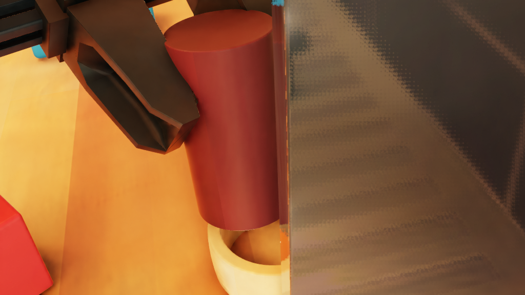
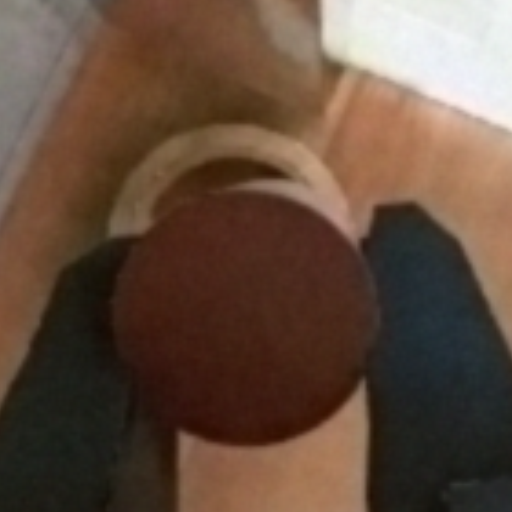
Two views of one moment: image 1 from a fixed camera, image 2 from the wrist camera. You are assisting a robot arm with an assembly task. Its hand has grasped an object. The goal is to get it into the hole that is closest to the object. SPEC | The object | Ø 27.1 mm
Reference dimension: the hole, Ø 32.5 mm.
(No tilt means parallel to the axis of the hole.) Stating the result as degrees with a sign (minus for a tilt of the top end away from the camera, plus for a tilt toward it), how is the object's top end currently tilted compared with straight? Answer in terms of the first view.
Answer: -7°
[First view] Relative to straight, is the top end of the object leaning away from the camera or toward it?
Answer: It leans 7 degrees away from the camera.
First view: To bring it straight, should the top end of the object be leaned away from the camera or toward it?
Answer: Lean it 7 degrees toward the camera.
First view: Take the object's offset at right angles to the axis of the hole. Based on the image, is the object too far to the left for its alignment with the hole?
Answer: Yes
